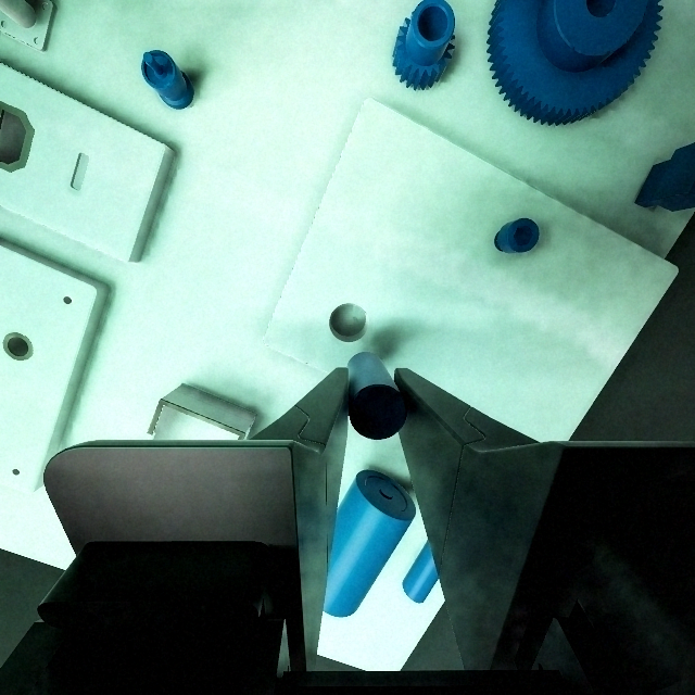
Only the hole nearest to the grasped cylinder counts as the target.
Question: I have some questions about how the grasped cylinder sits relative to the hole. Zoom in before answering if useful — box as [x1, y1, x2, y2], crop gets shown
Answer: [260, 240, 470, 450]
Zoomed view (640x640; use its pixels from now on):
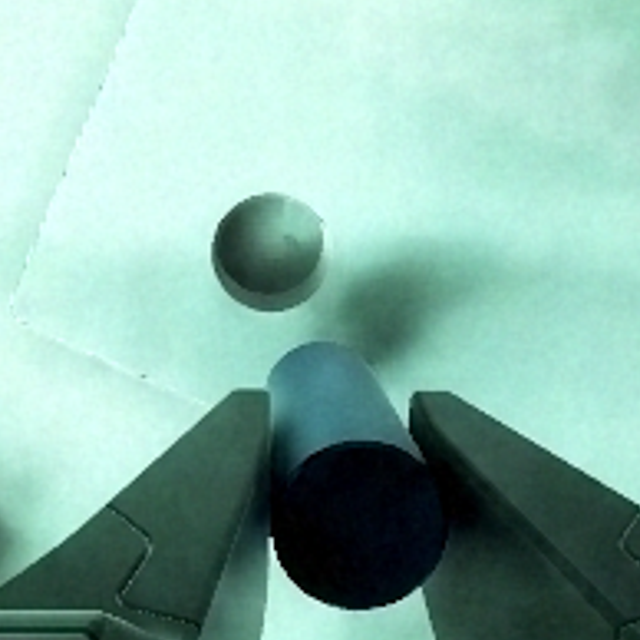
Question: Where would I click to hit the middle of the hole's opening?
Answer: (271, 253)
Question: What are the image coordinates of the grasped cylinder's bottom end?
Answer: (321, 397)
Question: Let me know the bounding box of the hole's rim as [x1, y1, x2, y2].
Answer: [212, 193, 330, 311]
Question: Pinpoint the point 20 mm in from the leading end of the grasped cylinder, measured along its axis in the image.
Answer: (333, 438)
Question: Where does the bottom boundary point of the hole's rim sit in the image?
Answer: (271, 312)
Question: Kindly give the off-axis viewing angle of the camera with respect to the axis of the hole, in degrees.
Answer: 8°
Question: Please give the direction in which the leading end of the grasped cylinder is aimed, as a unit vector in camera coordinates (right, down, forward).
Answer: [-0.02, -0.17, 0.99]
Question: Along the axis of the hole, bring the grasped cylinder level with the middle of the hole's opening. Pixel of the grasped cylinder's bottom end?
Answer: (315, 377)
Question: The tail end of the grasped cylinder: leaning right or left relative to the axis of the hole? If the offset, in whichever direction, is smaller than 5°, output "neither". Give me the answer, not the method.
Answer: neither
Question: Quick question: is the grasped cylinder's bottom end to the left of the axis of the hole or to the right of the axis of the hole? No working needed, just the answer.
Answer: right
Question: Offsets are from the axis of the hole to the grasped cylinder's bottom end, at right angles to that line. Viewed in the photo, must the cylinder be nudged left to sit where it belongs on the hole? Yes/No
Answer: Yes
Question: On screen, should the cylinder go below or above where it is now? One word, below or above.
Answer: above
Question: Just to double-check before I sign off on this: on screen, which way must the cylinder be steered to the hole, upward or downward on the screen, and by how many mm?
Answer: Upward, 18.2 mm
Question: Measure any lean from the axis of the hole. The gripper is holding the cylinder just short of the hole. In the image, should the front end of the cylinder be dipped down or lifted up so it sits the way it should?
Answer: up
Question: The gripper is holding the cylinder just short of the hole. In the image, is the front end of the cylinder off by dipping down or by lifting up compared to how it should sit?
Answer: down
